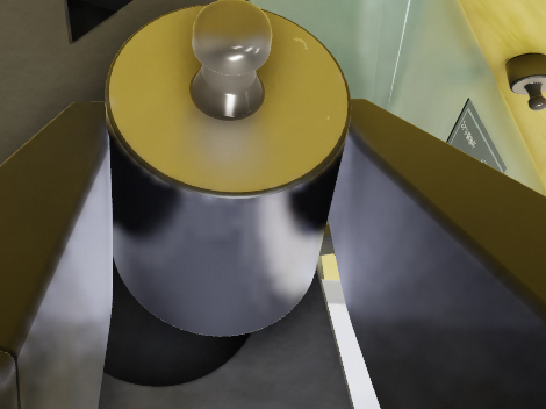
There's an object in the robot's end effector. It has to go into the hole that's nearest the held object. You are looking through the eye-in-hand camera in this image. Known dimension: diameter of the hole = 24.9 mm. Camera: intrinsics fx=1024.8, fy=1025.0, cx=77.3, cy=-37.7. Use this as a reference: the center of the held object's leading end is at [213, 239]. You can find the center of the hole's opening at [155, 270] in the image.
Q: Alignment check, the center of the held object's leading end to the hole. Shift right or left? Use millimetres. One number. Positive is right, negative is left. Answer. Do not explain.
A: -6.6

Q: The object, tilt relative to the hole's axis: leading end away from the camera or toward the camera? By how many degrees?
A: Toward, 12 degrees

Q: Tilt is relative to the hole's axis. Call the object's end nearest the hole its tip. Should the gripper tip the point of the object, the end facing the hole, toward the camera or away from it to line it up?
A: Away from it

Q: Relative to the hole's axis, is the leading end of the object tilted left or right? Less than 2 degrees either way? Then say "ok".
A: ok

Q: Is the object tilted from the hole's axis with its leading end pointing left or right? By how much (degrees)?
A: Left, 1 degree

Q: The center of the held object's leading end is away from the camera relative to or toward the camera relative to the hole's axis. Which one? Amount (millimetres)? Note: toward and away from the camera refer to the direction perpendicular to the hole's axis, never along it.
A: Away, 3.0 mm

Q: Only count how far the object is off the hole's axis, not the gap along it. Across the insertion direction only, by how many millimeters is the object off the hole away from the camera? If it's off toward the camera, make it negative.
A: +3.0 mm

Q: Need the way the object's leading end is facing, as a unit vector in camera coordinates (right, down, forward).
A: [0.04, 0.71, 0.70]

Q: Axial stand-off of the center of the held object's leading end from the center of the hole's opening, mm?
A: 2.5 mm

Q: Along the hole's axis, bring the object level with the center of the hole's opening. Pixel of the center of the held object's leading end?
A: [212, 246]
